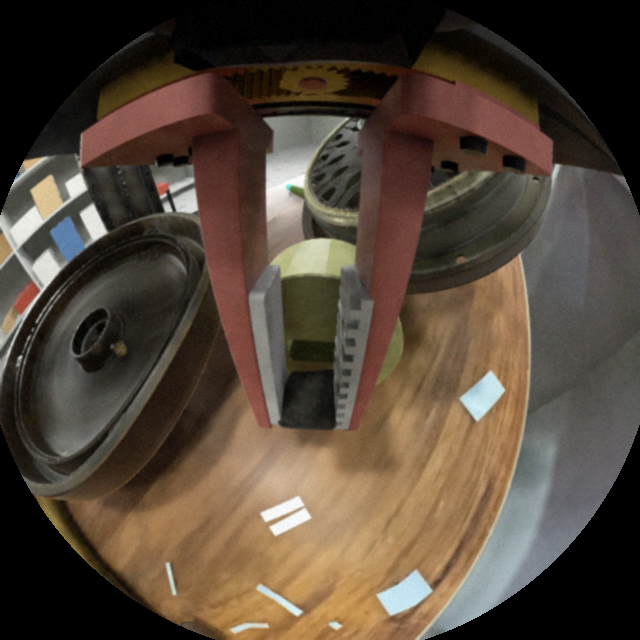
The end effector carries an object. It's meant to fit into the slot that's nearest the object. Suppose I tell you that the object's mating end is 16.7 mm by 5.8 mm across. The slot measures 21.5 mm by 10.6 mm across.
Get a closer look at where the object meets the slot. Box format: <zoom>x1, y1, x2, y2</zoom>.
<zoom>260, 340, 400, 480</zoom>
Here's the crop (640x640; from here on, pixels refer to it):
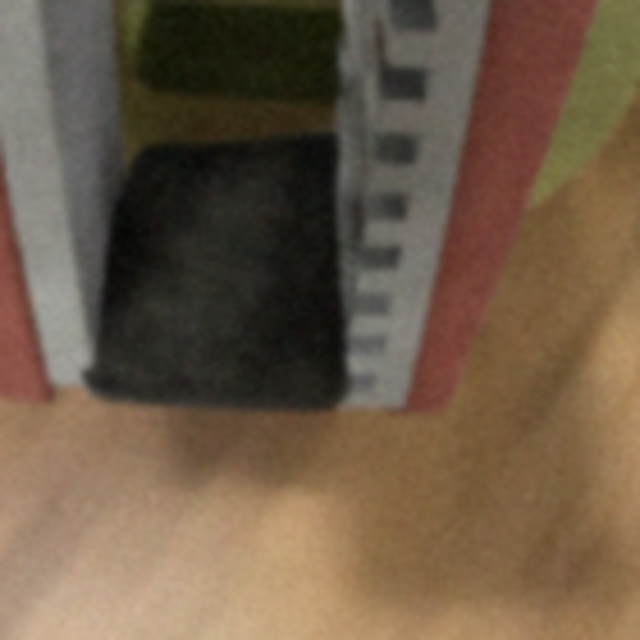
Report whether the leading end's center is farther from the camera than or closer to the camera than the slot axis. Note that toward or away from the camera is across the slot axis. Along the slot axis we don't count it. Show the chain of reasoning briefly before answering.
Leading end at [241, 149], slot at [262, 55]
Gap along the axis ≈ 8.2 mm
Pushed straight in, it lands at [253, 68]
Its miss has a component of 14.6 px farther from the camera
Scale that way ≈ 8.85 px/mm
Offset = 14.6 / 8.85 = 1.6 mm
=> Farther
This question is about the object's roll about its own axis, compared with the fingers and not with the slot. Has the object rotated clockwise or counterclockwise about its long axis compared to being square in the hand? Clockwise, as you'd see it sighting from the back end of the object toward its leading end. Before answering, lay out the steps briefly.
Across its leading end, its midline runs from [137, 150] to [348, 146]
Square in the fingers, that would run from [135, 139] to [348, 157]
So it's rolled about 9° counterclockwise
=> Counterclockwise
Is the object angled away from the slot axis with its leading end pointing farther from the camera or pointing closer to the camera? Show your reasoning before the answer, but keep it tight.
If it were straight, the object would be seen about 51° from end-on
It's seen about 46° from end-on
Its back end leans 51 - 46 = 5° closer to the camera, so its leading end points farther from the camera
=> Farther
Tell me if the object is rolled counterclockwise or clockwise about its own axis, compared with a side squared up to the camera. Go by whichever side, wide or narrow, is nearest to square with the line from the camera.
Counterclockwise
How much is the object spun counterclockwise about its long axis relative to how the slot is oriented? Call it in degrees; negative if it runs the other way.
8
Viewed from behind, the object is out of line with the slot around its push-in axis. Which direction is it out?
Counterclockwise
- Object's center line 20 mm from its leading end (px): [205, 379]
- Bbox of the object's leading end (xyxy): [137, 117, 349, 174]
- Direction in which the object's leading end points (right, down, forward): [0.08, -0.53, 0.84]
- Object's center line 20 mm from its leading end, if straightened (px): [203, 394]
